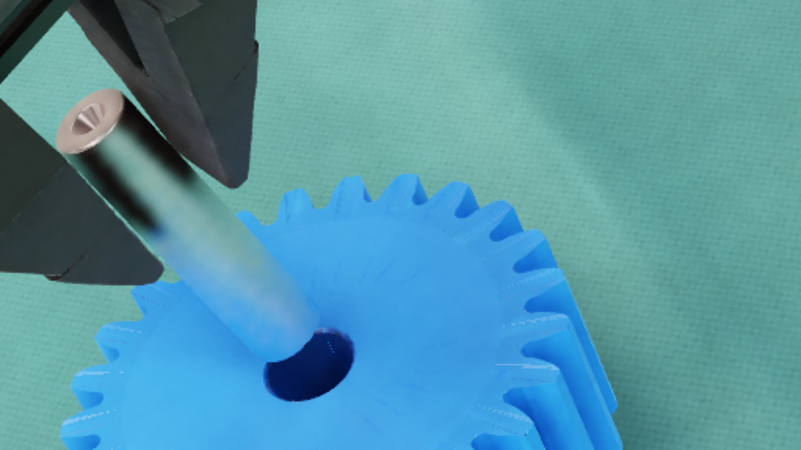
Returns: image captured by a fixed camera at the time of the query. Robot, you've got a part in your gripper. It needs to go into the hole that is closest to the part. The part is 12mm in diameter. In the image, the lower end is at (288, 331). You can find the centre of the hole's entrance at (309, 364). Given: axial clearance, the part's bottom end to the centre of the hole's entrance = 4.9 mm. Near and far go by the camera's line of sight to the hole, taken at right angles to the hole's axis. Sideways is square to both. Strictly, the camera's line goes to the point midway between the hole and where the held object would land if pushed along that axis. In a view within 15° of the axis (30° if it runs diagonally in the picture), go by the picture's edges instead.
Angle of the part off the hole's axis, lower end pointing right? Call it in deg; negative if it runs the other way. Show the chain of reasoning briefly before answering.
Lower end at (288, 331)
50 mm back along its center line: (88, 119)
If it were straight, that would be at (163, 91)
The difference has a component of 79.5 px left
At about 7.25 px/mm, that's 79.5 / 7.25 = 11.0 mm
Its rear end leans asin(11.0 / 50) = 13° that way, so its lower end points right
So: 13
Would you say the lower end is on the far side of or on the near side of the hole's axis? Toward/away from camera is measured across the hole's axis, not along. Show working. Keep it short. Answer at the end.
Lower end at (288, 331), hole at (309, 364)
Gap along the axis ≈ 4.9 mm
Pushed straight in, it lands at (299, 353)
Its miss has a component of 14.3 px to the far side
Scale that way ≈ 4.48 px/mm
Offset = 14.3 / 4.48 = 3.2 mm
So: far side
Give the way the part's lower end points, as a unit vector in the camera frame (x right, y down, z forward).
[0.52, 0.63, 0.57]
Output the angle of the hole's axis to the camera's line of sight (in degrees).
48 deg
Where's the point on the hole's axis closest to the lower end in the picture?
(298, 342)
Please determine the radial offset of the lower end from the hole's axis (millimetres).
3.2 mm
